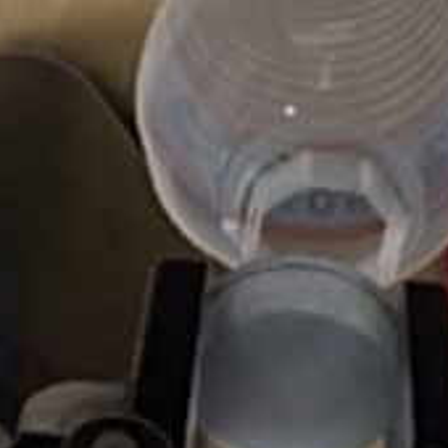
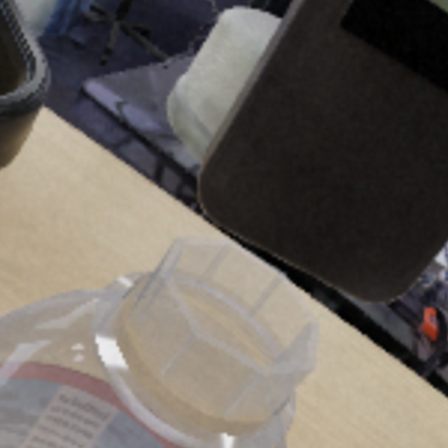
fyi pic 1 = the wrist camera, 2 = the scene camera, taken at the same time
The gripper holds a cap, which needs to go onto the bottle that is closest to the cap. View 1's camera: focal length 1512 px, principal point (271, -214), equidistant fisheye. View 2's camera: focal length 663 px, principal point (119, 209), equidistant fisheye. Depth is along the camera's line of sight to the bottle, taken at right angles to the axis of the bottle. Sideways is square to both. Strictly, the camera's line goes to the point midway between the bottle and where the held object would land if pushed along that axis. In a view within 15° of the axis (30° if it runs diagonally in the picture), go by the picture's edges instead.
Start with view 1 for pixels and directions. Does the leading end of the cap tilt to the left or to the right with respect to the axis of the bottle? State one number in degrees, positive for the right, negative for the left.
+1

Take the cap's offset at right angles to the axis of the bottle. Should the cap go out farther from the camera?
No
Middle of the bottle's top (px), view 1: (323, 247)
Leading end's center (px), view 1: (296, 341)
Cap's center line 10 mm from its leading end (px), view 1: (294, 385)
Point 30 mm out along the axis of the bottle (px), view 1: (323, 366)
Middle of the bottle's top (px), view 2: (245, 300)
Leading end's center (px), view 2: (279, 162)
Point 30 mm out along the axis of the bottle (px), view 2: (394, 102)
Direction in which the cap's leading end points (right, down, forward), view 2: [-0.42, 0.75, 0.51]
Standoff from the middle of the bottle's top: 16.4 mm
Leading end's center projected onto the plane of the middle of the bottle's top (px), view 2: (207, 264)
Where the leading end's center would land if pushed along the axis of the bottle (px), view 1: (298, 278)
